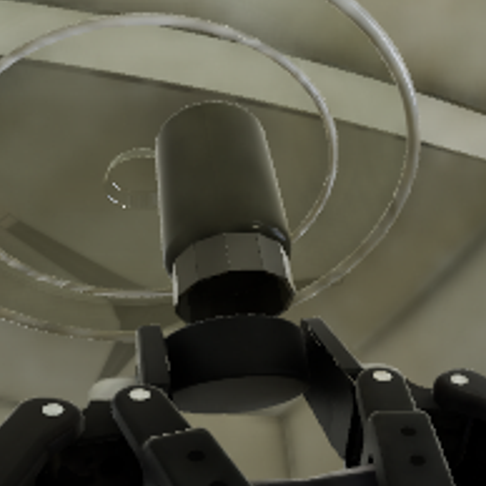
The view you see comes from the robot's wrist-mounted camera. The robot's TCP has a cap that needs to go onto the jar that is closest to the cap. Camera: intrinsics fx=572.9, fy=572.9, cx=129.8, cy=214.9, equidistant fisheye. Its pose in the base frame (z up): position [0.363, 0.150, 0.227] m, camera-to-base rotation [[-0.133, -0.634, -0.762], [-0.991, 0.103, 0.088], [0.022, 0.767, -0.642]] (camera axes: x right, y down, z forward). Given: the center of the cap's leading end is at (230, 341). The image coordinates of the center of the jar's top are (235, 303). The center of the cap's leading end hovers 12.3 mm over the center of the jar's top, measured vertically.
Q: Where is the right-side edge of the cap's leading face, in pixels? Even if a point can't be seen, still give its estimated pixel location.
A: (302, 332)
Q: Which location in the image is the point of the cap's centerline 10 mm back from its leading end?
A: (234, 373)
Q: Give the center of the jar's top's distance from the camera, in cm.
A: 17.5 cm
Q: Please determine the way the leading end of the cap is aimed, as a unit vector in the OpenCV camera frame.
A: [-0.02, -0.83, 0.55]
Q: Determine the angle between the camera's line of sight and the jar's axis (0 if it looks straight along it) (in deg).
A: 60
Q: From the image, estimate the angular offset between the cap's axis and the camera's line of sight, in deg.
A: 70
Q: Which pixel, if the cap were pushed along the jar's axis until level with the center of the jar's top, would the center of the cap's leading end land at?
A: (226, 306)
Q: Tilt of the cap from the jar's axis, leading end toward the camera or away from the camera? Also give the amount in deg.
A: 6 degrees toward
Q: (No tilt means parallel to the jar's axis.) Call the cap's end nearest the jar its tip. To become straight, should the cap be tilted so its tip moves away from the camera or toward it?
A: It should be tilted so its tip moves away from the camera.
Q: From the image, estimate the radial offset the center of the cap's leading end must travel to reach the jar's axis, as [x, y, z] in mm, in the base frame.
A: [0.8, -2.8, 0.0]
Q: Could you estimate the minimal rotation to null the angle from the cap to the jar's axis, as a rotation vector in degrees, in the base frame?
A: [1, 6, 0]
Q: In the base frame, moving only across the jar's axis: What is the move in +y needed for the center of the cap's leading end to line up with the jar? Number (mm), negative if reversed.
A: -2.8
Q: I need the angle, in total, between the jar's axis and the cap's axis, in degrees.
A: 6
